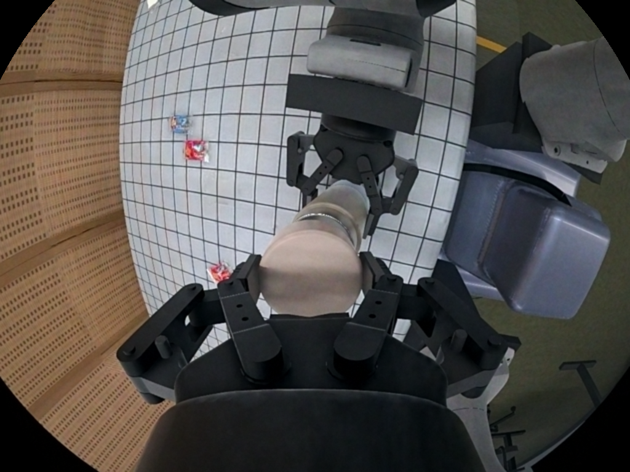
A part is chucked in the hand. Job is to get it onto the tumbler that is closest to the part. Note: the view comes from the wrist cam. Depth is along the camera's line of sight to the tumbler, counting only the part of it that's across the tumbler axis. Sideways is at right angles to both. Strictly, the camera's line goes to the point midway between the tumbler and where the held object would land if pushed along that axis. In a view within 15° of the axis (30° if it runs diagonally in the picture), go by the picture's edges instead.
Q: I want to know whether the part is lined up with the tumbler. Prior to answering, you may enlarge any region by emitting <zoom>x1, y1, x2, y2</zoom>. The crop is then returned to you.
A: <zoom>220, 170, 390, 340</zoom>
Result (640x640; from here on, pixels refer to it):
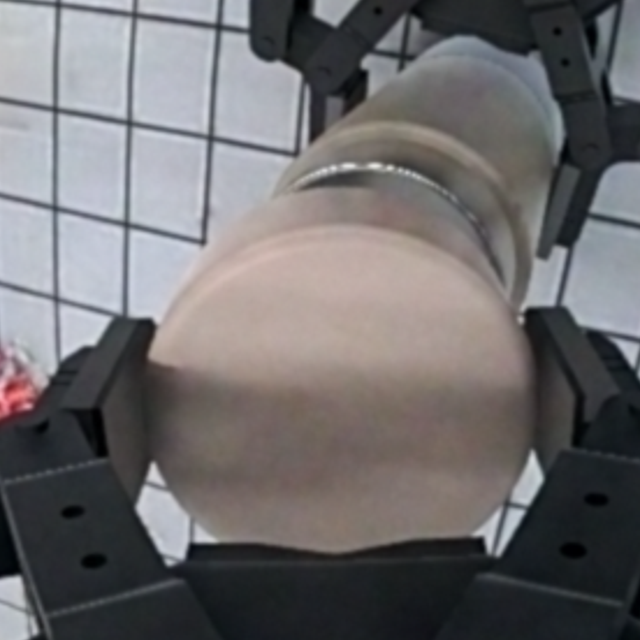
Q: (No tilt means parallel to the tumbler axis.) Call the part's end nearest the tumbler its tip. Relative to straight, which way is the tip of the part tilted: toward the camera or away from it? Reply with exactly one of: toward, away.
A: away
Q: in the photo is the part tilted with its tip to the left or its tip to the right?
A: left
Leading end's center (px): (340, 357)
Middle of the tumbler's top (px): (371, 291)
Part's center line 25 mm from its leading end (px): (341, 422)
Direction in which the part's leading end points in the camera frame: [-0.02, -0.30, 0.95]
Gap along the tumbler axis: 29.2 mm
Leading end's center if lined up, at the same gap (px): (331, 355)
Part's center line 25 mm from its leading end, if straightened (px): (296, 429)
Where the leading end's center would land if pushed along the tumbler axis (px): (378, 293)
